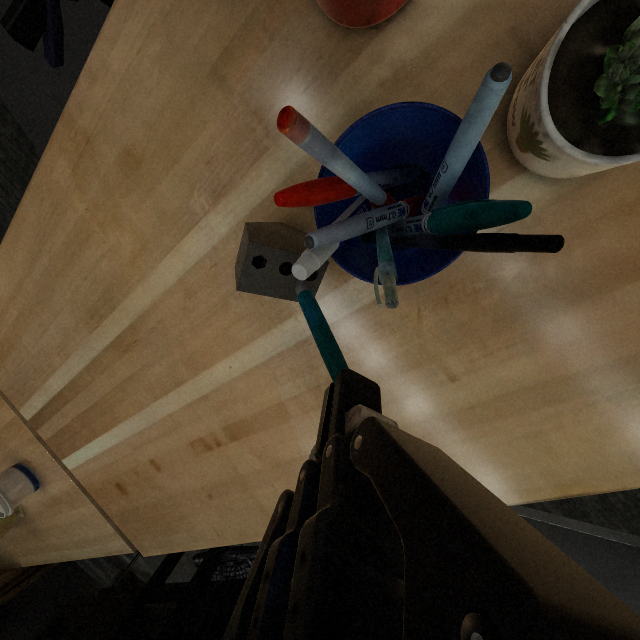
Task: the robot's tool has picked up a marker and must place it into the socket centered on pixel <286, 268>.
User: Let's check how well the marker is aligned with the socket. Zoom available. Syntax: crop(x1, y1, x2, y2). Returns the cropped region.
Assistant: crop(260, 240, 360, 340)
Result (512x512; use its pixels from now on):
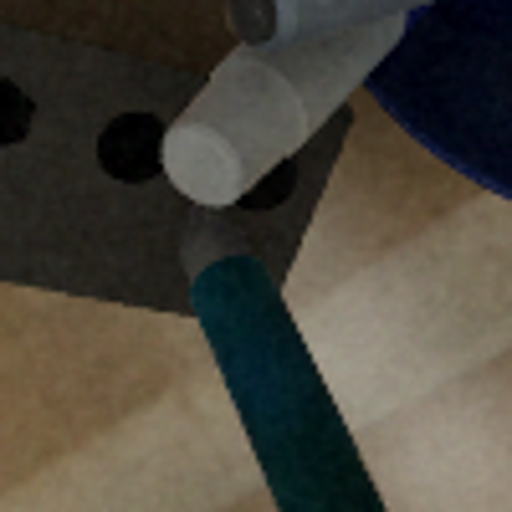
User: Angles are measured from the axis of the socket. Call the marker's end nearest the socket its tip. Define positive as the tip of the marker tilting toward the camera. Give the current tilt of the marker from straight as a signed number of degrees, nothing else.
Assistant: 14
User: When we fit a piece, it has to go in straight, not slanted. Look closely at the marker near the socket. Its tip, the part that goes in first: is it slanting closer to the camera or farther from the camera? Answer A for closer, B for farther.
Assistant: A
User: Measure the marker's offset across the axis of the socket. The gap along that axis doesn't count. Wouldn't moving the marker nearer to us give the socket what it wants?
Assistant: Yes
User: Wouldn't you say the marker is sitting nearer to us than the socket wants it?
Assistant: No
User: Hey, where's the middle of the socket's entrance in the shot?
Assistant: [135, 147]
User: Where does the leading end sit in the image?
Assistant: [194, 207]
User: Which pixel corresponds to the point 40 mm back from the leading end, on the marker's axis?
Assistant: [298, 437]
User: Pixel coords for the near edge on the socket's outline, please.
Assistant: [120, 114]
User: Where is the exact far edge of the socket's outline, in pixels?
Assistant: [149, 180]
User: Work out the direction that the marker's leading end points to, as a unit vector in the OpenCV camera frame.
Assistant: [-0.35, -0.74, 0.58]
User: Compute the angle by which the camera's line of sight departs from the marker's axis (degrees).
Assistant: 45 degrees
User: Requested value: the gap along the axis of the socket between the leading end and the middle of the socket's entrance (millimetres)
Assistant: 10.5 mm
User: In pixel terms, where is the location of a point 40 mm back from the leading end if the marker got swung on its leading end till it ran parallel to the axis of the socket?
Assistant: [272, 383]
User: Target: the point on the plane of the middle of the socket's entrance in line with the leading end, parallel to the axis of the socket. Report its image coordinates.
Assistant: [177, 170]
